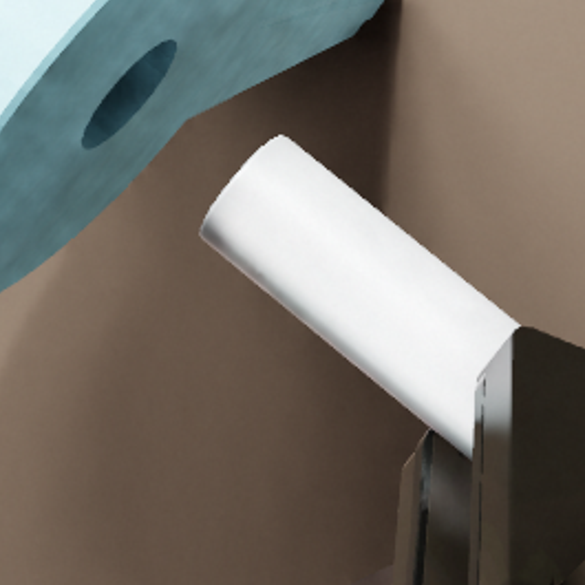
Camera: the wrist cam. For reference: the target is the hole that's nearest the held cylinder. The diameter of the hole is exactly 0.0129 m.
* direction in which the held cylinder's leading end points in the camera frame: [-0.78, -0.61, 0.14]
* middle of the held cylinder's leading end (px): (240, 184)
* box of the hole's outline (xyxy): [81, 39, 176, 149]
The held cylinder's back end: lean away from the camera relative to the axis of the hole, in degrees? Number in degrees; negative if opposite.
0
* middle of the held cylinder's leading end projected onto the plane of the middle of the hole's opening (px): (137, 99)
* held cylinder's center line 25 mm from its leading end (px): (449, 354)
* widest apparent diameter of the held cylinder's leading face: 131 px
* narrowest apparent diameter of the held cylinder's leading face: 22 px
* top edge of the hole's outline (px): (175, 40)
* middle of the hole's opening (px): (130, 94)
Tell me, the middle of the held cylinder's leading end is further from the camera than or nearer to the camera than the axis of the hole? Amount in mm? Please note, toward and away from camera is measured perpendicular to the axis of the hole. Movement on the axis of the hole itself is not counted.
further, 3.4 mm
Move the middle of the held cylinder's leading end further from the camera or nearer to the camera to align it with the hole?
nearer
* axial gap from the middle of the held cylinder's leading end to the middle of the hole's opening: 12.8 mm
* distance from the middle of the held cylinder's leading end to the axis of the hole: 3.4 mm
